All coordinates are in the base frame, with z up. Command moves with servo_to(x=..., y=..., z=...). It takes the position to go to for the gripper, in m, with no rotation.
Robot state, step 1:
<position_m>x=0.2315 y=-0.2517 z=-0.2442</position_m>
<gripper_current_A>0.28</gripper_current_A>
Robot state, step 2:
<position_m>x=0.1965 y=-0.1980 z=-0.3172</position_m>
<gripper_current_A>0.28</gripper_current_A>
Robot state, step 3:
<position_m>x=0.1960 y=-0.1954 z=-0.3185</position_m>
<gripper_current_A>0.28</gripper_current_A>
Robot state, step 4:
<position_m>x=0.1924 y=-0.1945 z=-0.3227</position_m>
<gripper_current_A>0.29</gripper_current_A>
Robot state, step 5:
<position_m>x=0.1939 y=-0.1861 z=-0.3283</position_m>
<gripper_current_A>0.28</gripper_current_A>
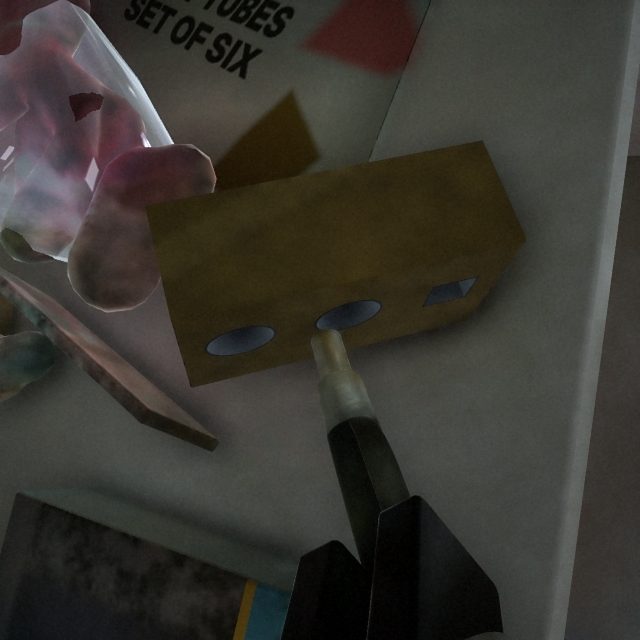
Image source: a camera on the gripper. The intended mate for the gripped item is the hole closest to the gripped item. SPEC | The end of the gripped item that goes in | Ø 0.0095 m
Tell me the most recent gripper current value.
0.28 A

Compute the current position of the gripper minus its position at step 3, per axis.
x=-0.0021 y=0.0093 z=-0.0098
